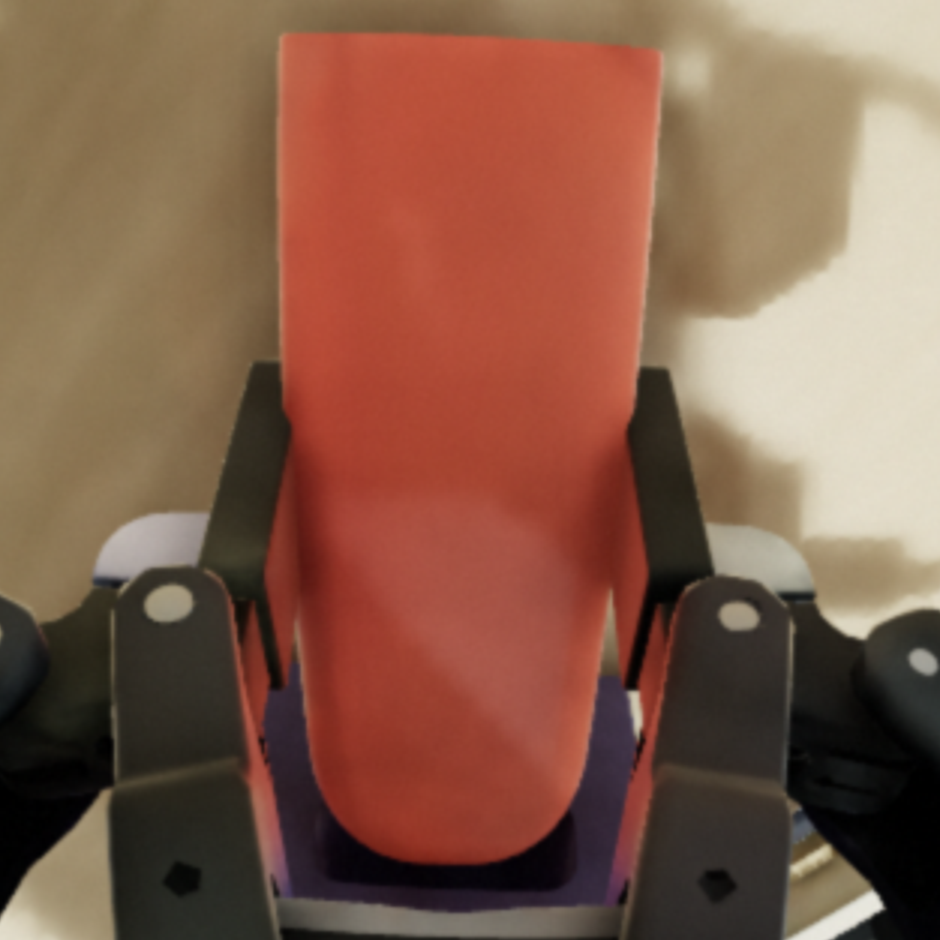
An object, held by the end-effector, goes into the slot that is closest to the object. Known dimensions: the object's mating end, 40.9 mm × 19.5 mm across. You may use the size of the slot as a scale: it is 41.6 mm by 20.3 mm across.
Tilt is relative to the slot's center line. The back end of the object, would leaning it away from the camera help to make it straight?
No
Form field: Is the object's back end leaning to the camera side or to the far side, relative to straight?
The back end leans 7° to the far side.
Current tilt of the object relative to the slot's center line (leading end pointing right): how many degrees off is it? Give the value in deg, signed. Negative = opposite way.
0
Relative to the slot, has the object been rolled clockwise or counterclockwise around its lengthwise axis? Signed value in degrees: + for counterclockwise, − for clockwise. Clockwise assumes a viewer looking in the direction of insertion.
2
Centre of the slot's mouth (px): (445, 839)
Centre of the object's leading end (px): (447, 833)
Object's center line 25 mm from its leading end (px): (450, 708)
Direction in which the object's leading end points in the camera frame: [-0.05, 0.95, 0.32]
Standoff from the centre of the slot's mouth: 1.6 mm
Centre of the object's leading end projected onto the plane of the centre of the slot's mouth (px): (447, 839)
